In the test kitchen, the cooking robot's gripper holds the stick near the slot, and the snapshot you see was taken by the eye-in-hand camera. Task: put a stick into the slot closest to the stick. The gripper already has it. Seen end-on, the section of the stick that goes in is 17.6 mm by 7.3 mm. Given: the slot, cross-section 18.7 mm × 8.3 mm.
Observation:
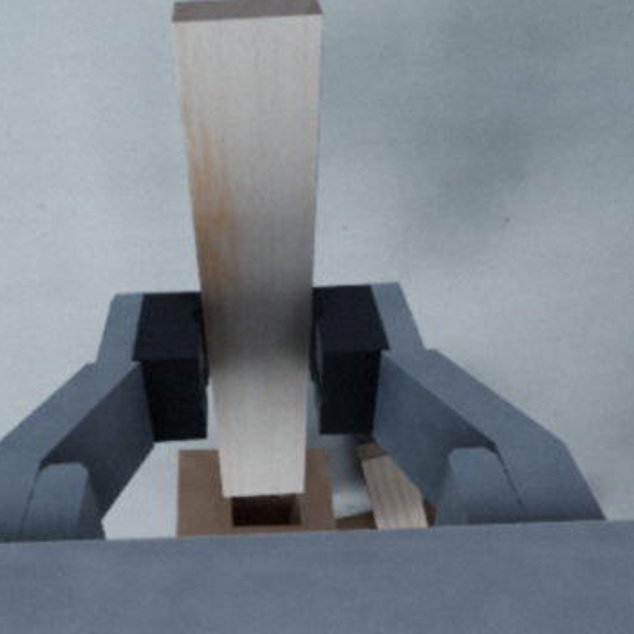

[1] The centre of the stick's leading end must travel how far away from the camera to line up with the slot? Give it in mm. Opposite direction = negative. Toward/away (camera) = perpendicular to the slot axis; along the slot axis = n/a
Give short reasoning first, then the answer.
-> Leading end at (262, 479), slot at (265, 509)
Gap along the axis ≈ 37.2 mm
Pushed straight in, it lands at (249, 531)
Its miss has a component of 26.9 px towards the camera
Scale that way ≈ 3.95 px/mm
Offset = 26.9 / 3.95 = 6.8 mm
So: 6.8
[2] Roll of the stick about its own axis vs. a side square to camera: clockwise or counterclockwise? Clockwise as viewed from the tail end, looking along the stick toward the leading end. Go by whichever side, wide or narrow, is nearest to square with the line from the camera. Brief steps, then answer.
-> Across its leading end, its midline runs from (223, 481) to (302, 477)
Square to the camera, that would run from (223, 480) to (302, 478)
So it's rolled about 2° counterclockwise
So: Counterclockwise
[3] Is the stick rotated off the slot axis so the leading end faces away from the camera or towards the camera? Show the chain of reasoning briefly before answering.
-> Leading end at (262, 479)
50 mm back along its center line: (258, 327)
If it were straight, that would be at (292, 365)
The difference has a component of 28.9 px away from the camera
At about 5.17 px/mm, that's 28.9 / 5.17 = 5.6 mm
Its tail end leans asin(5.6 / 50) = 6° that way, so its leading end points towards the camera
So: Towards
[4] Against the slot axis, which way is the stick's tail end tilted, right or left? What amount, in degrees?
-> 9° left
